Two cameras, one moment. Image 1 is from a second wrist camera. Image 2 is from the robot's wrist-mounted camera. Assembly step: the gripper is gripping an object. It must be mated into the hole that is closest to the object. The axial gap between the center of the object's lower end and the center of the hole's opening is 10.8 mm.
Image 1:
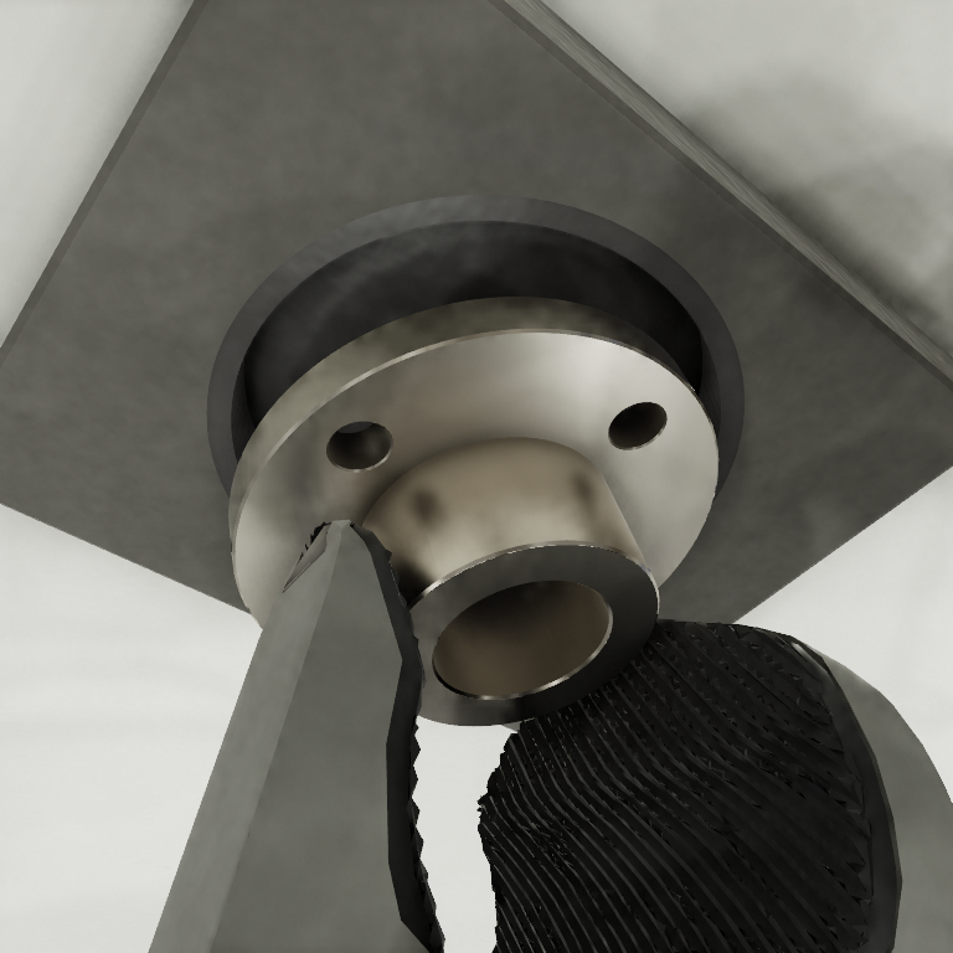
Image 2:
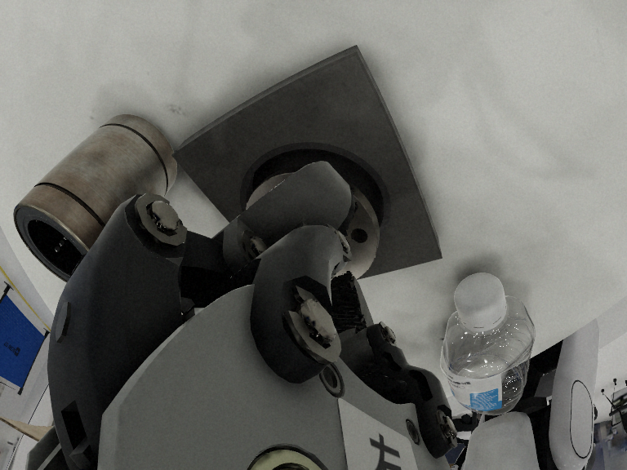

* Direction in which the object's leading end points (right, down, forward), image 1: [-0.24, -0.67, 0.70]
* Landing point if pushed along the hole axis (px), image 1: (470, 443)
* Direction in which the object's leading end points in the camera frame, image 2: [0.29, -0.58, 0.76]
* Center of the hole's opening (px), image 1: (477, 445)
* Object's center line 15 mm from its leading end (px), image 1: (506, 594)
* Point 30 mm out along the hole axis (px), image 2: (303, 261)
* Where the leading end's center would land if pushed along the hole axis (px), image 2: (315, 211)
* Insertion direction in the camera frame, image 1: [-0.04, -0.65, 0.76]
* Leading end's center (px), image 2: (311, 228)
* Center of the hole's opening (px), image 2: (313, 210)
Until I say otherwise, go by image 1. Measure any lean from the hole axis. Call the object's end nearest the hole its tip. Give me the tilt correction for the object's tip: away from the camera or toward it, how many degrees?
Away from the camera, 4°
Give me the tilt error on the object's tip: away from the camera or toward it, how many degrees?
Toward the camera, 4°
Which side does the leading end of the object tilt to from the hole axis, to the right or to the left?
Left
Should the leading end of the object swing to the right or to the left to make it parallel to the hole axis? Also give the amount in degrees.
12 degrees right
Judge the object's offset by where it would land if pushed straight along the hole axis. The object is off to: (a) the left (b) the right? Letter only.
a
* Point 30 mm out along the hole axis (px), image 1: (488, 624)
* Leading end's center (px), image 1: (473, 499)
